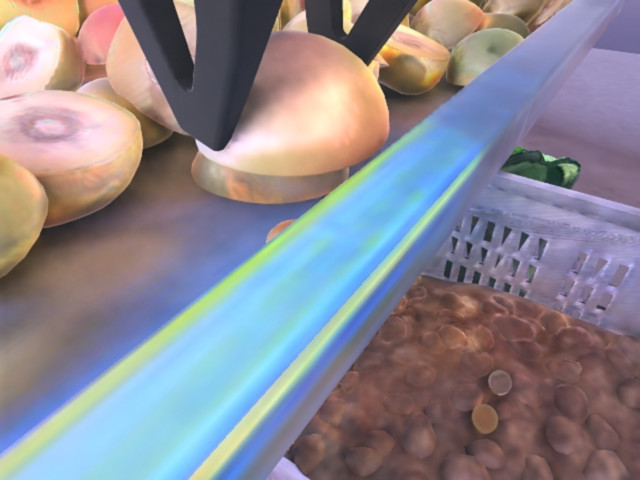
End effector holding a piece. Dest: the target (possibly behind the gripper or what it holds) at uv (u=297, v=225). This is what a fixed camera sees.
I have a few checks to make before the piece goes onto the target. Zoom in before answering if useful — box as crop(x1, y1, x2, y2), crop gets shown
crop(150, 40, 440, 330)
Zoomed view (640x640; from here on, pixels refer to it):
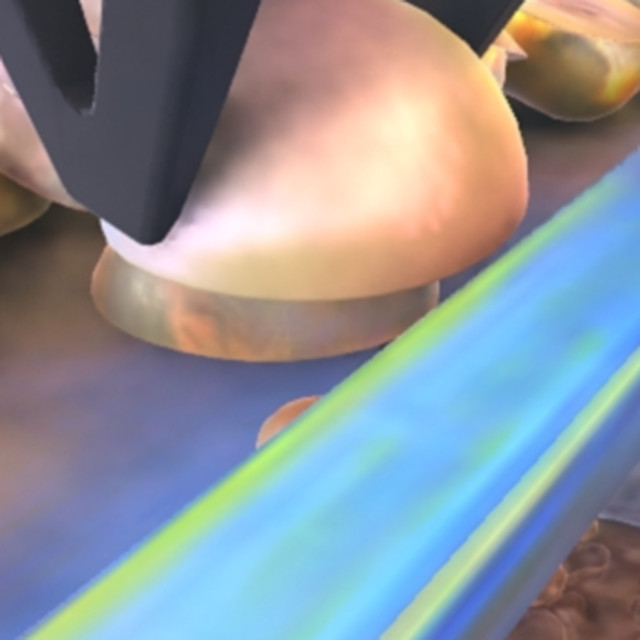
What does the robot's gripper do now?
It's lined up and straight, so guide it straight on.
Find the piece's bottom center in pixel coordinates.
(316, 198)
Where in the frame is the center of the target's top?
(325, 408)
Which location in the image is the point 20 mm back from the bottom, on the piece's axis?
(305, 39)
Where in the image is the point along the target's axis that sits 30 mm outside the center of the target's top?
(312, 237)
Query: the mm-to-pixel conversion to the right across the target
6.3
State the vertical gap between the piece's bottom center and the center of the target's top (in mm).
36.3 mm
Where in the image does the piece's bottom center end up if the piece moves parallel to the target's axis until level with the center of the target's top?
(331, 412)
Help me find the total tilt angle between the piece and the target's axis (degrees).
1°
